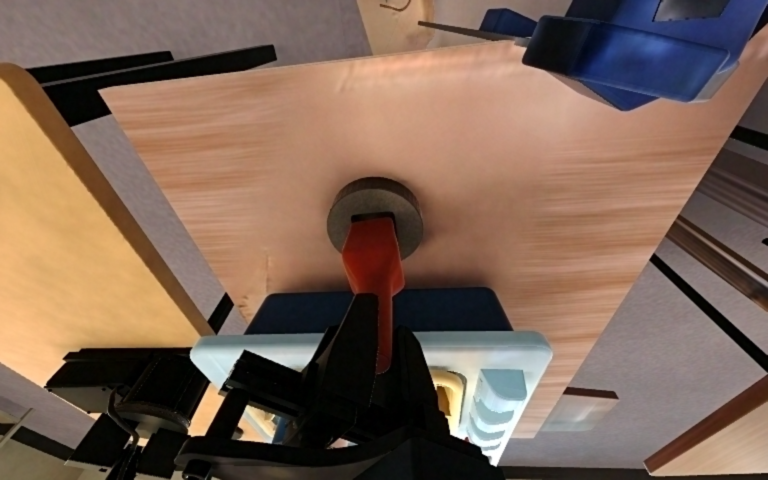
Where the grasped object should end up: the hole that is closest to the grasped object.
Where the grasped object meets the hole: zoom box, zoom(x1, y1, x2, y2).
zoom(240, 180, 430, 370)
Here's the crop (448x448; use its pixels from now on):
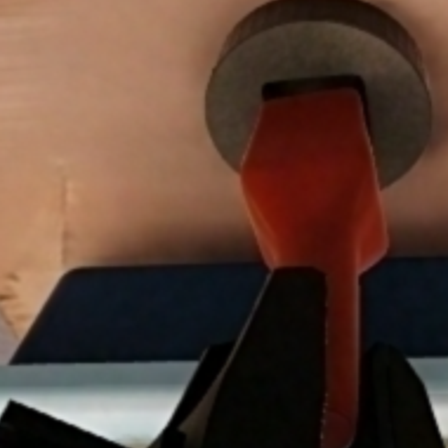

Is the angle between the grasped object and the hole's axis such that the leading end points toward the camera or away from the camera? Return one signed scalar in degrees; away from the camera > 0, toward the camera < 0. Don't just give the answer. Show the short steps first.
If it were straight, the grasped object would be seen about 38° from end-on
It's seen about 29° from end-on
Its tail end leans 38 - 29 = 9° toward the camera, so its leading end points away from the camera
Answer: 9

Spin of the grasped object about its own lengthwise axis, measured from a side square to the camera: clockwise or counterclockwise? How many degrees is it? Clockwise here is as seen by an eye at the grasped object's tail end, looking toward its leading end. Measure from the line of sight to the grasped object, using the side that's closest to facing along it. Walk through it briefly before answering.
Across its leading end, its midline runs from [266, 146] to [366, 131]
Square to the camera, that would run from [264, 138] to [366, 138]
So it's rolled about 10° counterclockwise
Answer: Counterclockwise, 10 deg

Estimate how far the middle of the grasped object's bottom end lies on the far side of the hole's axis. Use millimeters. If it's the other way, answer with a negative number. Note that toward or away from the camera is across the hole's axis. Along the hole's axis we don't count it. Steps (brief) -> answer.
Leading end at [315, 138], hole at [317, 122]
Gap along the axis ≈ 8.6 mm
Pushed straight in, it lands at [317, 122]
Its miss has a component of 0.5 px away from the camera
Scale that way ≈ 2.51 px/mm
Offset = 0.5 / 2.51 = 0.2 mm
Answer: 0.2

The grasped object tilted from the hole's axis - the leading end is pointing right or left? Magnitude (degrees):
Left, 3 deg

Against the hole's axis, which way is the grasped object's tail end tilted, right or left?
Right

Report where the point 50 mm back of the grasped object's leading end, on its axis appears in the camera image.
[316, 236]

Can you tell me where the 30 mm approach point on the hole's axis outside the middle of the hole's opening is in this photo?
[311, 183]

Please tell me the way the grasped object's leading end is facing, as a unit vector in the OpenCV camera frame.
[-0.03, -0.48, 0.87]
